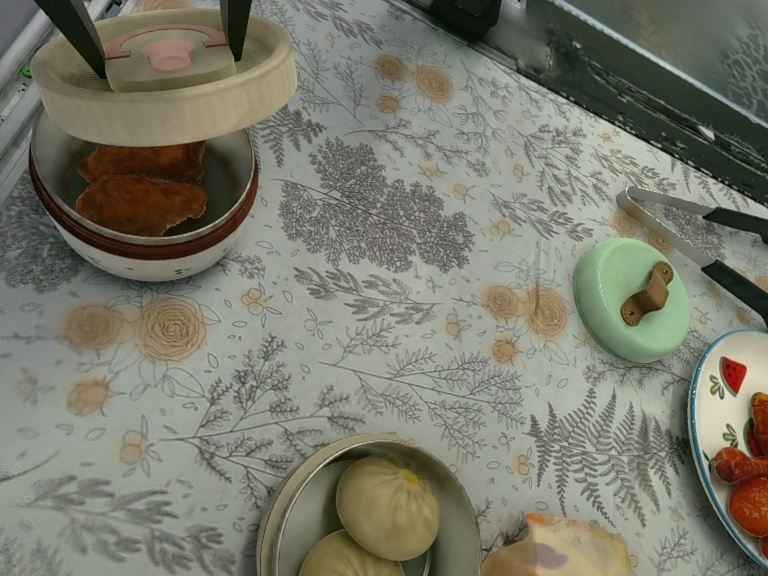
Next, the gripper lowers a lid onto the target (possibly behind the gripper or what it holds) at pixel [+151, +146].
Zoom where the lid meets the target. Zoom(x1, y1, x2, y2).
zoom(0, 0, 470, 470)
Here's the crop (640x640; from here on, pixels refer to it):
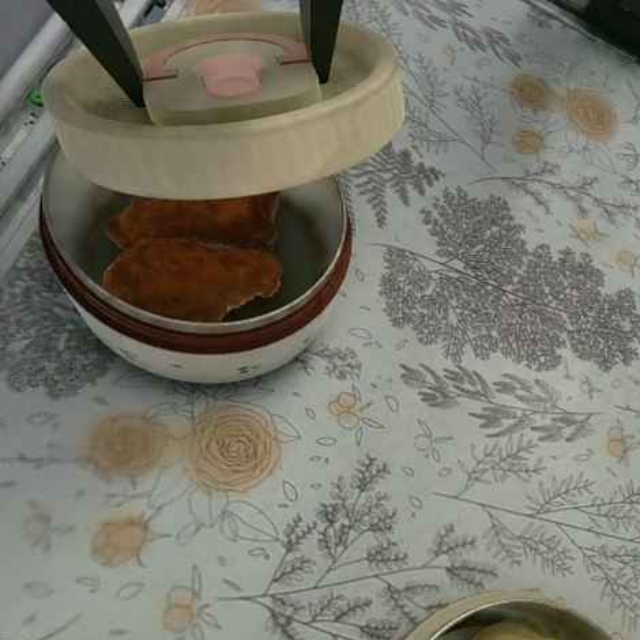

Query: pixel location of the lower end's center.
[242, 119]

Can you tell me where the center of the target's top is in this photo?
[206, 199]

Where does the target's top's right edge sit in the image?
[347, 211]

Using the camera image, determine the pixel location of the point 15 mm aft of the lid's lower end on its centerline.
[231, 77]

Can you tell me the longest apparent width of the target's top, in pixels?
309

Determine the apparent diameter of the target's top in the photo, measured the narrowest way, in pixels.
238

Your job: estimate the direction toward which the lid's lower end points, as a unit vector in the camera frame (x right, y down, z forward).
[-0.01, 0.72, 0.70]

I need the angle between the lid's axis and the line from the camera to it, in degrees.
68

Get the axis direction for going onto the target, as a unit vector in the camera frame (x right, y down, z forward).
[-0.36, 0.32, 0.88]

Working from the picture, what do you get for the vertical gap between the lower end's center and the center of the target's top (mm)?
33.2

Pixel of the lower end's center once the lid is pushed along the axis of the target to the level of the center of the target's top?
[242, 173]

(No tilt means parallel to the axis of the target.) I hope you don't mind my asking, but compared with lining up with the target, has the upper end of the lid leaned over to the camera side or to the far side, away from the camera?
Far side

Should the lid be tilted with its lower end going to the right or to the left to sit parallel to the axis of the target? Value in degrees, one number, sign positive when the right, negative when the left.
-14

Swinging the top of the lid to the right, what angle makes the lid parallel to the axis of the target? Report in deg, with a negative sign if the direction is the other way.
14

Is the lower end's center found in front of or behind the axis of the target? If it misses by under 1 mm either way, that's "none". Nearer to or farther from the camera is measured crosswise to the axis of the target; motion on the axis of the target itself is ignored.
Behind

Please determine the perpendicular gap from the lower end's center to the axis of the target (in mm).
19.4
